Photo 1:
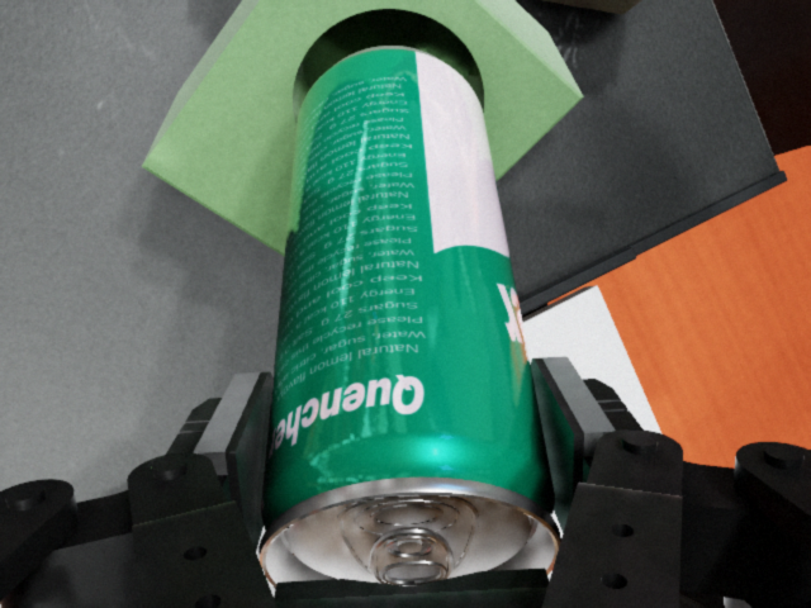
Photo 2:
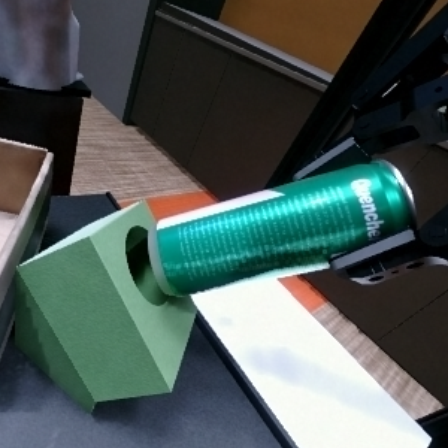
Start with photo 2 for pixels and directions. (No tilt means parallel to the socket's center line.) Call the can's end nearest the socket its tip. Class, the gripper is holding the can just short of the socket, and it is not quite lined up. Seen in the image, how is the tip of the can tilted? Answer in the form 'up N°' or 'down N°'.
up 5°

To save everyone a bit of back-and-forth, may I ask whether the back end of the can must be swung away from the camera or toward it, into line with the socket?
Toward

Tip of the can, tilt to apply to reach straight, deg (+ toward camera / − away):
-8°
